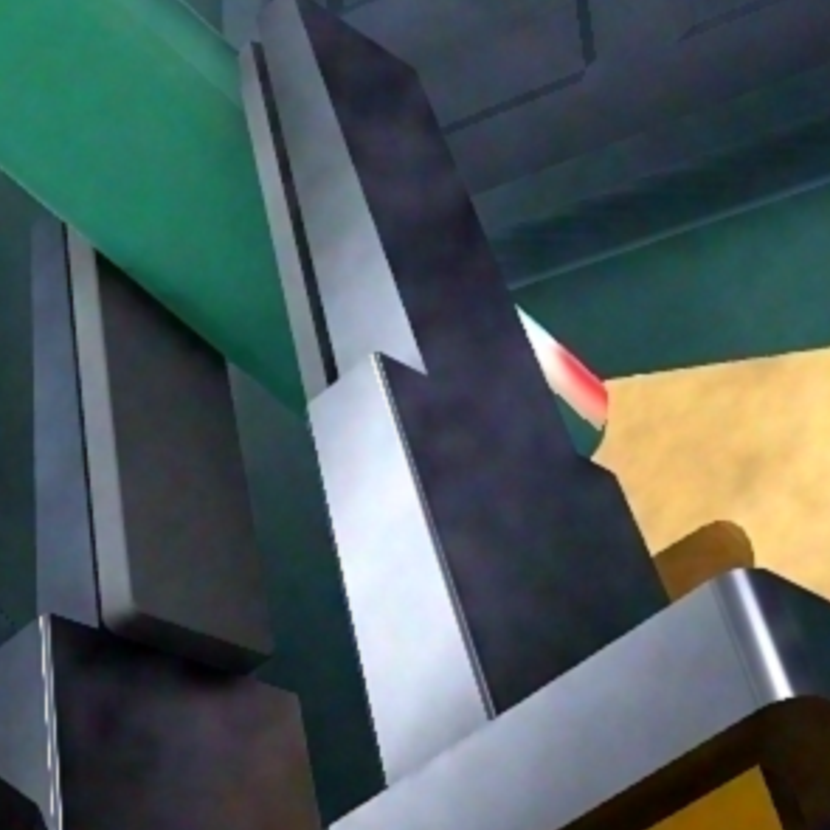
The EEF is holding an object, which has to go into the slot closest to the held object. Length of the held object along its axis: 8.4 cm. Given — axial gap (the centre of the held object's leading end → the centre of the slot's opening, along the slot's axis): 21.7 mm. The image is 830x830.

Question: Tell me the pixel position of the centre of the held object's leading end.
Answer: (532, 472)
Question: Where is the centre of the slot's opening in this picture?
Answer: (659, 600)
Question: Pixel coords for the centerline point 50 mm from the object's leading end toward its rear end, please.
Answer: (120, 111)
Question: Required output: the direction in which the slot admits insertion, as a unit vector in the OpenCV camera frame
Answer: [0.66, 0.59, 0.47]
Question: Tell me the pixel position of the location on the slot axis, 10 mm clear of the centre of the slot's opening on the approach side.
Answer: (598, 549)
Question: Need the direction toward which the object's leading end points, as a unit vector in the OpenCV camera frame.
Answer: [0.71, 0.65, 0.29]
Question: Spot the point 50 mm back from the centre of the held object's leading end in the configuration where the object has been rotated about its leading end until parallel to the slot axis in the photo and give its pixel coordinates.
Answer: (134, 142)
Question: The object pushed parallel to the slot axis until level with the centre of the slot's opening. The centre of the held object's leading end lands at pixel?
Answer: (670, 586)
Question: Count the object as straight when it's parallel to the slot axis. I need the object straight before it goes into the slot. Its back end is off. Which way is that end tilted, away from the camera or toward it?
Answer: Away from the camera.
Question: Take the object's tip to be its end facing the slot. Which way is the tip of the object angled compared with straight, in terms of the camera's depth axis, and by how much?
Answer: Toward the camera, 11.0°
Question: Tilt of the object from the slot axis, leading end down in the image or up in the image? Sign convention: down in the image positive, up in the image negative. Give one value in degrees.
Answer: 1.5
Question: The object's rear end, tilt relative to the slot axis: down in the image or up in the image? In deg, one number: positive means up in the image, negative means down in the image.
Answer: 1.5
